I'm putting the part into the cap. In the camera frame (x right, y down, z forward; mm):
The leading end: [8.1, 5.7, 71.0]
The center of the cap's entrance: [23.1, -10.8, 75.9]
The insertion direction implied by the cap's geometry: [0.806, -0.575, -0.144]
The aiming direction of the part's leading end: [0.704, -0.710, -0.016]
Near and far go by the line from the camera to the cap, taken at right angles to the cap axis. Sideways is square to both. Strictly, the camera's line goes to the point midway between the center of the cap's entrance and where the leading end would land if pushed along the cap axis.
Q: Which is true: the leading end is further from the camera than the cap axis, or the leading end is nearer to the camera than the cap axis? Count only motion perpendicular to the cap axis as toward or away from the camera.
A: nearer

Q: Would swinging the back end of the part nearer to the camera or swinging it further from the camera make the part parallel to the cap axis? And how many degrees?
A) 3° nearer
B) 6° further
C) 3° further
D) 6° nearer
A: B

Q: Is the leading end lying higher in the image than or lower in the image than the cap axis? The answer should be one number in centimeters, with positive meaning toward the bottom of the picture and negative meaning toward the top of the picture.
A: 0.54

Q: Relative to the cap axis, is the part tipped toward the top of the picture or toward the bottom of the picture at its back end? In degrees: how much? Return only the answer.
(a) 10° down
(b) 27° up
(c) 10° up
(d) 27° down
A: a
